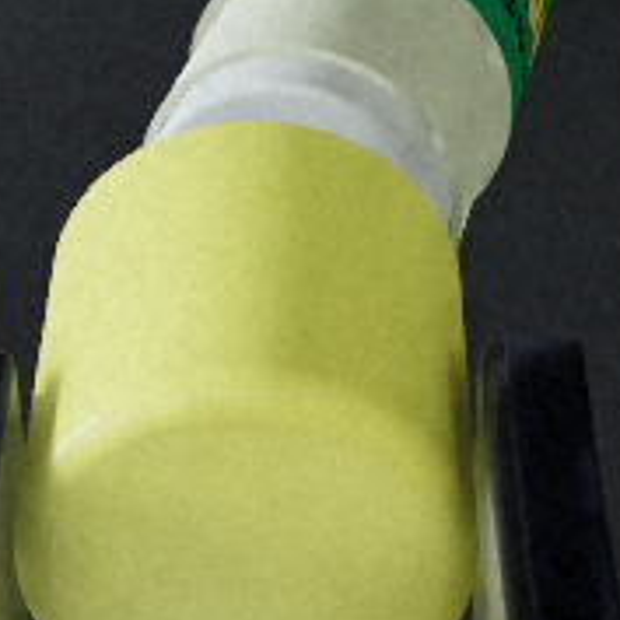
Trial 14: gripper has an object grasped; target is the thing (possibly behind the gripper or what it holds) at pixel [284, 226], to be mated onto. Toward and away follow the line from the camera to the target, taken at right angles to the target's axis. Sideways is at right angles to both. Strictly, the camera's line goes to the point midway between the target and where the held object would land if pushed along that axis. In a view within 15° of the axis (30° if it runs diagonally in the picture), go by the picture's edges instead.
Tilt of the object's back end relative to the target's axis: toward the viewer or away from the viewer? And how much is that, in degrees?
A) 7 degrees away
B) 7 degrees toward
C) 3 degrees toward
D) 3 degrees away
D
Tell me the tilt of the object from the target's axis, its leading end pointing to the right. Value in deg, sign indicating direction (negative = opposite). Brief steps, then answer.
Leading end at (256, 289)
20 mm back along its center line: (248, 472)
If it were straight, that would be at (187, 435)
The difference has a component of 71.6 px to the right
At about 14.78 px/mm, that's 71.6 / 14.78 = 4.8 mm
Its back end leans asin(4.8 / 20) = 14° that way, so its leading end points to the left
=> -14
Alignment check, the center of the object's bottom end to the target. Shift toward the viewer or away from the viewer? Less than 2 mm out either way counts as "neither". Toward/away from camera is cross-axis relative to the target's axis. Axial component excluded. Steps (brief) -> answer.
Leading end at (256, 289), target at (284, 226)
Gap along the axis ≈ 9.9 mm
Pushed straight on, it lands at (285, 227)
Its miss has a component of 0.6 px away from the viewer
Scale that way ≈ 10.9 px/mm
Offset = 0.6 / 10.9 = 0.1 mm
=> neither
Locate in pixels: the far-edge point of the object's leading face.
(184, 435)
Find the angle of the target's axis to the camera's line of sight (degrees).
31 degrees
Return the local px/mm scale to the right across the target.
12.6
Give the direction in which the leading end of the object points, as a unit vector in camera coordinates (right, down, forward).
[0.02, -0.46, 0.89]
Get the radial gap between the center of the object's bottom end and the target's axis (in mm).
0.1 mm
